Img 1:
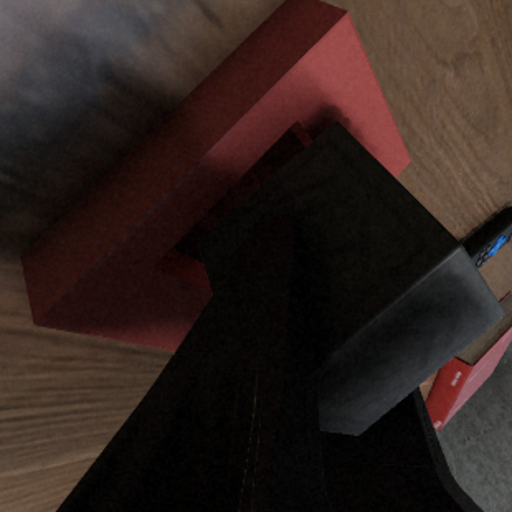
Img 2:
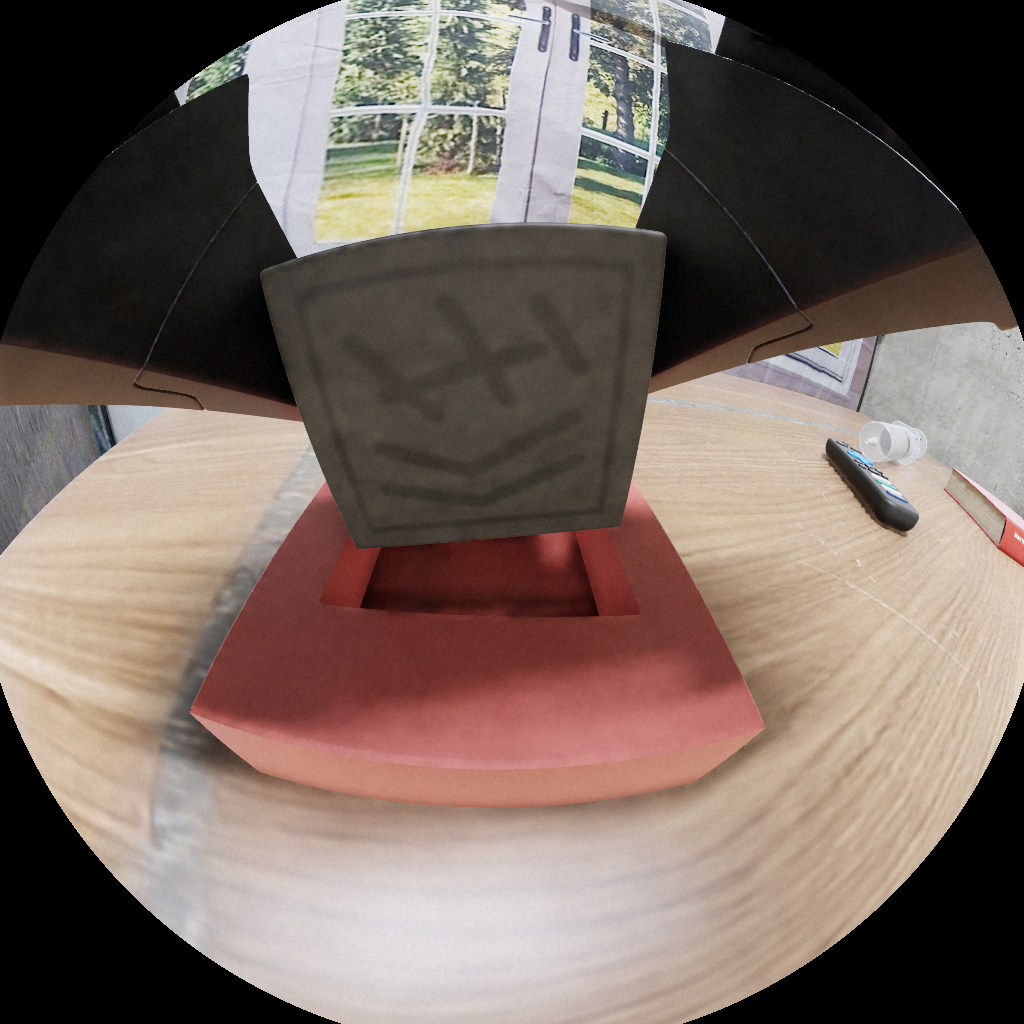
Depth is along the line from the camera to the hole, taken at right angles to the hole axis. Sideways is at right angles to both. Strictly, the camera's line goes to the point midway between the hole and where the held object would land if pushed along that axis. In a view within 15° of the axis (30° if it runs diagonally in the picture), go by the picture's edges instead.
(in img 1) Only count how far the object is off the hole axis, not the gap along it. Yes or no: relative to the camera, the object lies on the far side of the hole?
No
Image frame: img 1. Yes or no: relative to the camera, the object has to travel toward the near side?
No
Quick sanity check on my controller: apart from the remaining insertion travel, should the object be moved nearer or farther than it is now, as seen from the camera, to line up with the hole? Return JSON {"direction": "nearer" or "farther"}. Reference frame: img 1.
{"direction": "farther"}
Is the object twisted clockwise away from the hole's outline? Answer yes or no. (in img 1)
No
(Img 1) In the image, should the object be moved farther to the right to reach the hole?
No
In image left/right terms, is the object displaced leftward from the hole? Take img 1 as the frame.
No
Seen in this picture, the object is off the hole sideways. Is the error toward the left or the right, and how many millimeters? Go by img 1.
Toward the right, 11 mm
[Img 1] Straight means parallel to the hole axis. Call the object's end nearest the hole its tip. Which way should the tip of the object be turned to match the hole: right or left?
Left
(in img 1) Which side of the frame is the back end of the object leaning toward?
Left
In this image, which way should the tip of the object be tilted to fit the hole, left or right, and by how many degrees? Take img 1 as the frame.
Left, 10 degrees
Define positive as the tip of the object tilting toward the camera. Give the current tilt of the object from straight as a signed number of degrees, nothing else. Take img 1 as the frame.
-6
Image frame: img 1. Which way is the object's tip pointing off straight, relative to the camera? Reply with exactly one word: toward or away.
away
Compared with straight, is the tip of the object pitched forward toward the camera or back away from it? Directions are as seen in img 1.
The tip is pitched back away from the camera.
